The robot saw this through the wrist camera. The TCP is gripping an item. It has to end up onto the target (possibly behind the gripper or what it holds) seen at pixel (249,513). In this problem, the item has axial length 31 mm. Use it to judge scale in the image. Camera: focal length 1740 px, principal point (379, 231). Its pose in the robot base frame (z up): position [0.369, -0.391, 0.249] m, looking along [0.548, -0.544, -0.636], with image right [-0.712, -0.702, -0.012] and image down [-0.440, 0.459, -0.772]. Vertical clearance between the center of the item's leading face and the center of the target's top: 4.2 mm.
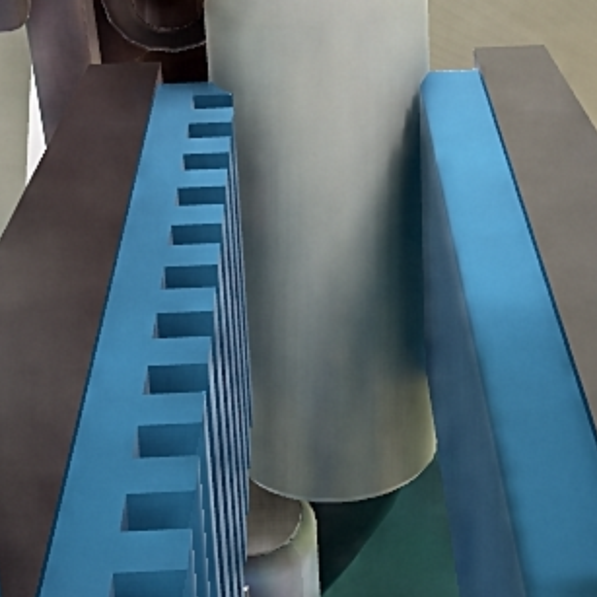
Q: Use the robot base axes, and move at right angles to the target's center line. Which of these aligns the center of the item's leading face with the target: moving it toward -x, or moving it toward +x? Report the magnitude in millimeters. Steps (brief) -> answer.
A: Move to the right ≈ -5.0 mm, along [-0.65, -0.76, 0.00]
Move away from the viewer ≈ -0.1 mm, along [0.76, -0.65, 0.00]
x: -5.0 × -0.65 + -0.1 × 0.76 = 3.2 mm
So: +x, 3.2 mm
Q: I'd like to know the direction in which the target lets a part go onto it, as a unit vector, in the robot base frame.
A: [0.00, 0.00, -1.00]
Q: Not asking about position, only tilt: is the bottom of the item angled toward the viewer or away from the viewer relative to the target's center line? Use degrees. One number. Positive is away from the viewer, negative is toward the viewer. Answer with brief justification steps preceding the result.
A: If it were straight, the item would be seen about 43° from end-on
It's seen about 61° from end-on
Its top leans 61 - 43 = 18° away from the viewer, so its bottom points toward the viewer
So: -18
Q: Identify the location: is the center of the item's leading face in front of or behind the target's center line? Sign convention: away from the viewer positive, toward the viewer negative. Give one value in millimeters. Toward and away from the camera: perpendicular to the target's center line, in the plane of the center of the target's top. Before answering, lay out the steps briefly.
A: Bottom at (336, 453), target at (249, 513)
Gap along the axis ≈ 4.2 mm
Pushed straight on, it lands at (338, 505)
Its miss has a component of 2.0 px away from the viewer
Scale that way ≈ 13.52 px/mm
Offset = 2.0 / 13.52 = 0.1 mm
So: 0.1
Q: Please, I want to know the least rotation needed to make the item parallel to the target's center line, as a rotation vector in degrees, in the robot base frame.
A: [-12, -13, 0]
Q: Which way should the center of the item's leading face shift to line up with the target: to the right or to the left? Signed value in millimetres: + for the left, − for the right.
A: 5.0
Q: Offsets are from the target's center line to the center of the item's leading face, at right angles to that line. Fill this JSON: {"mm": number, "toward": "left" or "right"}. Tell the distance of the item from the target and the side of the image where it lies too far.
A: {"mm": 5.0, "toward": "right"}
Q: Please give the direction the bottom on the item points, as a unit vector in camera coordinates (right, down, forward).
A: [0.03, 0.93, 0.38]
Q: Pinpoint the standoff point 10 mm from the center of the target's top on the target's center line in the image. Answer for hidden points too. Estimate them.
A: (238, 385)
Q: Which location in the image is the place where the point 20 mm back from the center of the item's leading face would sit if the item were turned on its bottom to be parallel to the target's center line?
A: (324, 161)
